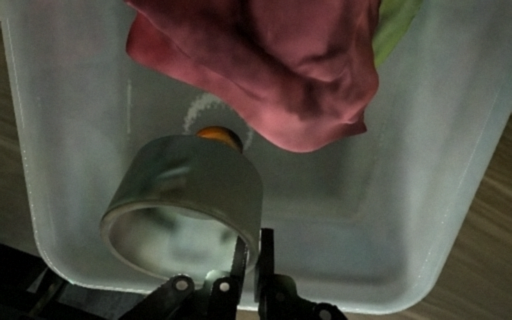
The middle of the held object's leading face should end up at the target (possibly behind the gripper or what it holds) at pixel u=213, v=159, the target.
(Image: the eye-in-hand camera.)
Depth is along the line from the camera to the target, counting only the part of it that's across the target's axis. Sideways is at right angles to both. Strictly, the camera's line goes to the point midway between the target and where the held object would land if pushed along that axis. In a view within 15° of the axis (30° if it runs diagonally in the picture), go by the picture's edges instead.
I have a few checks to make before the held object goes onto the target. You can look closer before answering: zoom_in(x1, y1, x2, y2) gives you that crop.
zoom_in(50, 60, 280, 290)
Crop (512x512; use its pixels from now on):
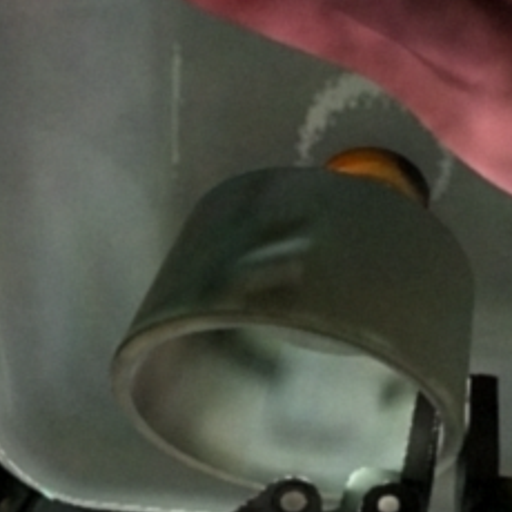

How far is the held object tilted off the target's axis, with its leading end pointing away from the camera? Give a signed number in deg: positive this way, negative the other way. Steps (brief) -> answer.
If it were straight, the held object would be seen about 27° from end-on
It's seen about 52° from end-on
Its tail end leans 52 - 27 = 25° away from the camera, so its leading end points toward the camera
So: -25

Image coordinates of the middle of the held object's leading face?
(329, 280)

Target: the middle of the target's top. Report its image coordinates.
(364, 221)

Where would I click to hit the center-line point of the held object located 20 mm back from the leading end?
(313, 336)

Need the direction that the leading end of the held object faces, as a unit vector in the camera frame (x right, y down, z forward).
[0.08, -0.70, 0.71]

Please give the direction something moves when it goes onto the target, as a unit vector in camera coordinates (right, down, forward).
[-0.02, -0.35, 0.94]

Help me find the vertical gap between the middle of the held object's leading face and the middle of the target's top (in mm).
54.0

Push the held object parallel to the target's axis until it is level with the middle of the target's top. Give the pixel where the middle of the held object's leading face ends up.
(353, 216)
